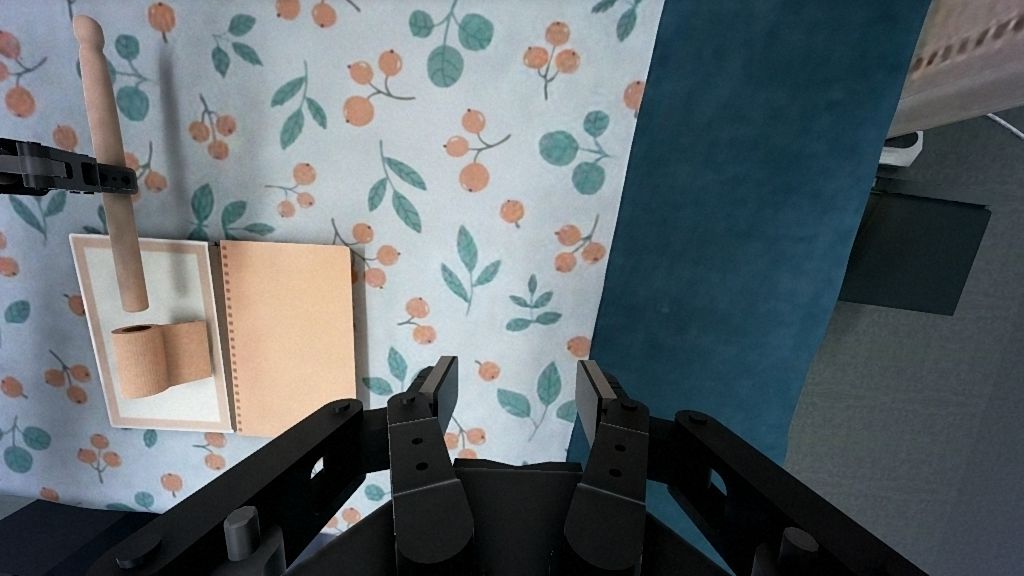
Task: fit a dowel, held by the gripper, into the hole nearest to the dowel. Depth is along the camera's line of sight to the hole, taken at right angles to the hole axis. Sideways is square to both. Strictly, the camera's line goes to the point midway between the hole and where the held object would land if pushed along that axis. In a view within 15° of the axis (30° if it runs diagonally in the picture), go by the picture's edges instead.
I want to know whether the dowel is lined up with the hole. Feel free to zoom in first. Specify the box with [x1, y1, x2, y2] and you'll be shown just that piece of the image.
[80, 240, 190, 350]
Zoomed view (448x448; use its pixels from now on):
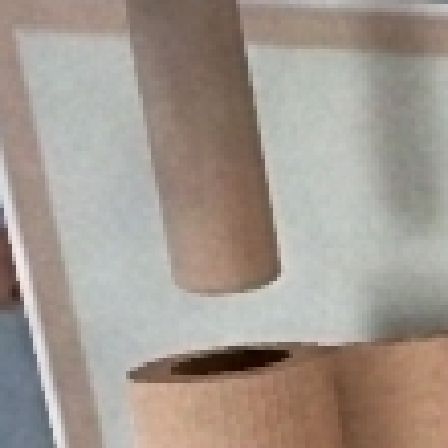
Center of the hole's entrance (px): [231, 361]
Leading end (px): [231, 293]
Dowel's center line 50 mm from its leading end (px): [193, 70]
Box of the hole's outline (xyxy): [168, 349, 292, 374]
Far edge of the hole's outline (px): [230, 352]
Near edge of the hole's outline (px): [233, 371]
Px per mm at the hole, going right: 6.6
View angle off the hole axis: 77 deg
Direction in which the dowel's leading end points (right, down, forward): [-0.06, 0.98, 0.20]
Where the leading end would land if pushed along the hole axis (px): [241, 359]
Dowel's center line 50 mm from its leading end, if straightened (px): [197, 69]
